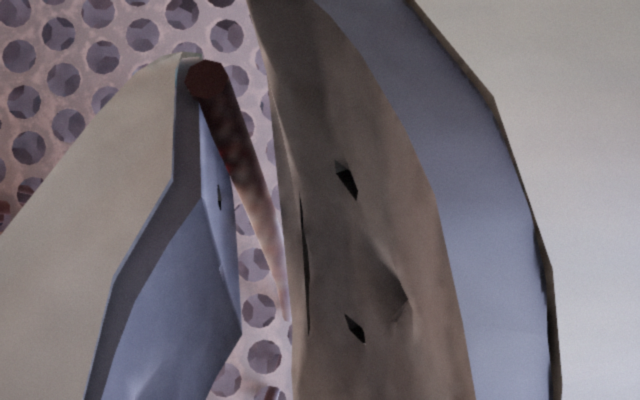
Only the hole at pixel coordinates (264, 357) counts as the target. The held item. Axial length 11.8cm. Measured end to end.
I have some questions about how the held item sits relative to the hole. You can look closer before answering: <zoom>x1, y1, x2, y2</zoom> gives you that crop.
<zoom>160, 210, 350, 400</zoom>
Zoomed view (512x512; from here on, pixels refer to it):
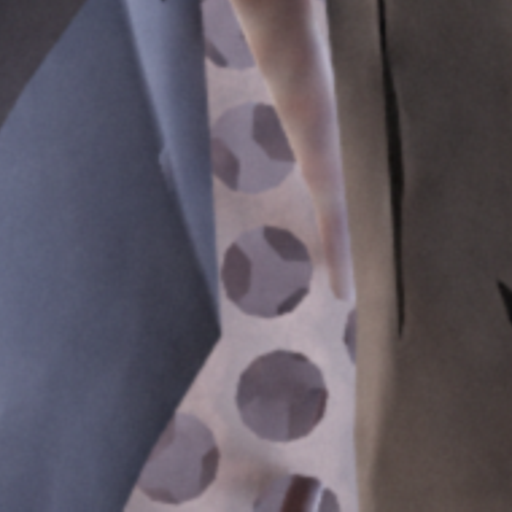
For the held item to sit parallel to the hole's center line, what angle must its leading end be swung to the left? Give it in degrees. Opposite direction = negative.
0
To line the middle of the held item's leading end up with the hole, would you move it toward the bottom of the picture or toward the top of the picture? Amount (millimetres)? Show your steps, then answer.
Leading end at (347, 284), hole at (281, 396)
Gap along the axis ≈ 4.8 mm
Pushed straight in, it lands at (350, 277)
Its miss has a component of 118.6 px toward the top of the picture
Scale that way ≈ 11.57 px/mm
Offset = 118.6 / 11.57 = 10.3 mm
Final answer: down, 10.3 mm
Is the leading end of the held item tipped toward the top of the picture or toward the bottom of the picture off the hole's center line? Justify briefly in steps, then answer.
Leading end at (347, 284)
50 mm back along its center line: (306, 166)
If it were straight, that would be at (306, 399)
The difference has a component of 228.6 px toward the top of the picture
At about 16.99 px/mm, that's 228.6 / 16.99 = 13.5 mm
Its rear end leans asin(13.5 / 50) = 16° that way, so its leading end points toward the bottom of the picture
Final answer: down
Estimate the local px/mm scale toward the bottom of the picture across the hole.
11.6
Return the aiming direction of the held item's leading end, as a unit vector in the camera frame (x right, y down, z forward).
[0.01, 0.30, 0.96]
